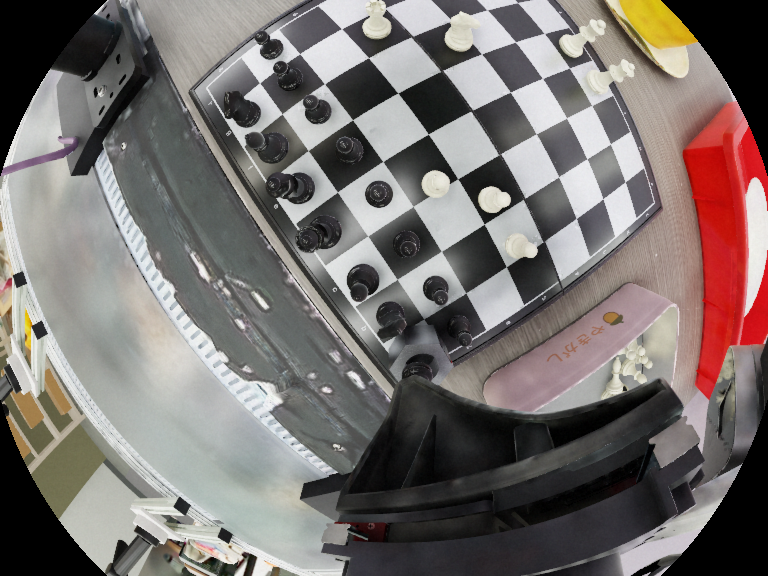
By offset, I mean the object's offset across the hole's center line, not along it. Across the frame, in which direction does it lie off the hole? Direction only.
left

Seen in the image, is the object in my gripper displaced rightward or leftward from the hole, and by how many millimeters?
Leftward, 3.3 mm

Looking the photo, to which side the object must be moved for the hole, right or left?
Right

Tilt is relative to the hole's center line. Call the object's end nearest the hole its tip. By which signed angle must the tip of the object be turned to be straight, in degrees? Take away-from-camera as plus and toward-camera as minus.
+12°

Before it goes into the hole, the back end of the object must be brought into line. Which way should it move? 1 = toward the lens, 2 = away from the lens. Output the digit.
1

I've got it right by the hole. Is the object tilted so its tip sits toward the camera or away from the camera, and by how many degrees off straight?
Tip toward the camera, 12°
